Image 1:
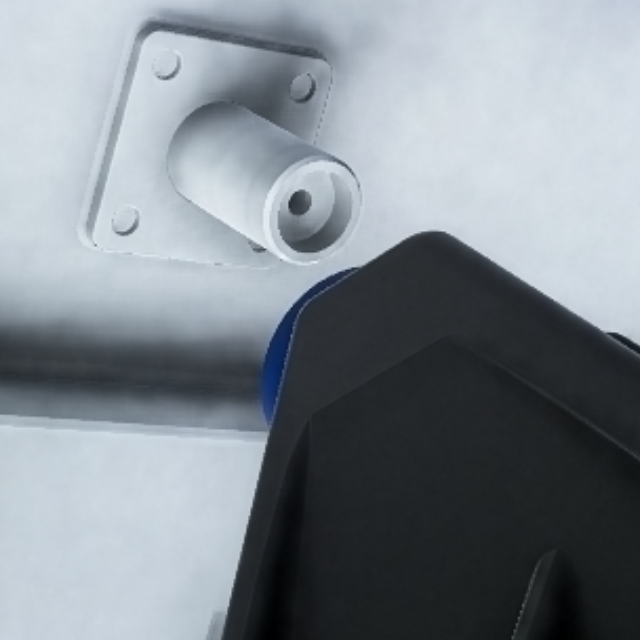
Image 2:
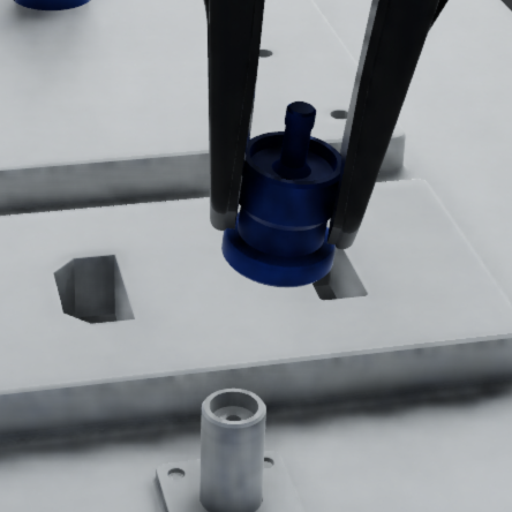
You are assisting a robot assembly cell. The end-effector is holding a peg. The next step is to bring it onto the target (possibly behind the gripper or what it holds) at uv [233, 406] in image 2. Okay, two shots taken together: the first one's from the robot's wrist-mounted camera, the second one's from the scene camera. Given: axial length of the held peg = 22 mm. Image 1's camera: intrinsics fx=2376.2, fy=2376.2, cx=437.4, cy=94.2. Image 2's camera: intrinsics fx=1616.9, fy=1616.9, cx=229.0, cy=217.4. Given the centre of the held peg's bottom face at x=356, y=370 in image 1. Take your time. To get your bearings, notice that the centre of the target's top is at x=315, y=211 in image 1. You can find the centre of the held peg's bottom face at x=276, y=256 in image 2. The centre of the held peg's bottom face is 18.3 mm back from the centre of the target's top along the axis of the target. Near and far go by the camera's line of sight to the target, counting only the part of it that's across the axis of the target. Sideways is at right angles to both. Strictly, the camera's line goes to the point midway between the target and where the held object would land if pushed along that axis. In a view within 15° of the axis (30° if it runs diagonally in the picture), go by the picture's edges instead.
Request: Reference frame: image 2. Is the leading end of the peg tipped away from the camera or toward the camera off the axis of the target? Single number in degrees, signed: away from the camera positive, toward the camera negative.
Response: 3

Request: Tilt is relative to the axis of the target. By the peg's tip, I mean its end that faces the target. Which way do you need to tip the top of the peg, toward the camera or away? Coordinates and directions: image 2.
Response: away

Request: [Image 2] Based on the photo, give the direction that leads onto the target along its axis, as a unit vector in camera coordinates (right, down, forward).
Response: [-0.02, 0.87, 0.50]

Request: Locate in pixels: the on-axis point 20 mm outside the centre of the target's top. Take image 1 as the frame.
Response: x=472, y=304

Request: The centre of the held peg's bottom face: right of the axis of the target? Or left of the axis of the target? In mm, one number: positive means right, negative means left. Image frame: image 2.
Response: 4.7

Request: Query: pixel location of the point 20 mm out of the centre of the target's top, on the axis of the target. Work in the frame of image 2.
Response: x=238, y=273

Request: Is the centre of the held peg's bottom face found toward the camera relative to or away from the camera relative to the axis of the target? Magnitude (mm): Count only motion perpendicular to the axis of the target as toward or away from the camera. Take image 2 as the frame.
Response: away, 7.2 mm

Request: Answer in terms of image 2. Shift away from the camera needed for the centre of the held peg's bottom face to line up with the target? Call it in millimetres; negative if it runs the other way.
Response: -7.2

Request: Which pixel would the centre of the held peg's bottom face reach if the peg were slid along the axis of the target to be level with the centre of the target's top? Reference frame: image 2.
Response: x=271, y=374

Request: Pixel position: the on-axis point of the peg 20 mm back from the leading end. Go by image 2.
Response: x=299, y=119

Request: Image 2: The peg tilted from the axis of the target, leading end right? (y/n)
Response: no

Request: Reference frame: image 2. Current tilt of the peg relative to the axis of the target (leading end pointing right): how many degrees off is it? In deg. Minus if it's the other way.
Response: -6

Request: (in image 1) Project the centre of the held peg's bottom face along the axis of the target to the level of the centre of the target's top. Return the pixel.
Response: x=220, y=278

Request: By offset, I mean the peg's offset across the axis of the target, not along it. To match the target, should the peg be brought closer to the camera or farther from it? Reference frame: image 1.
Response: Farther
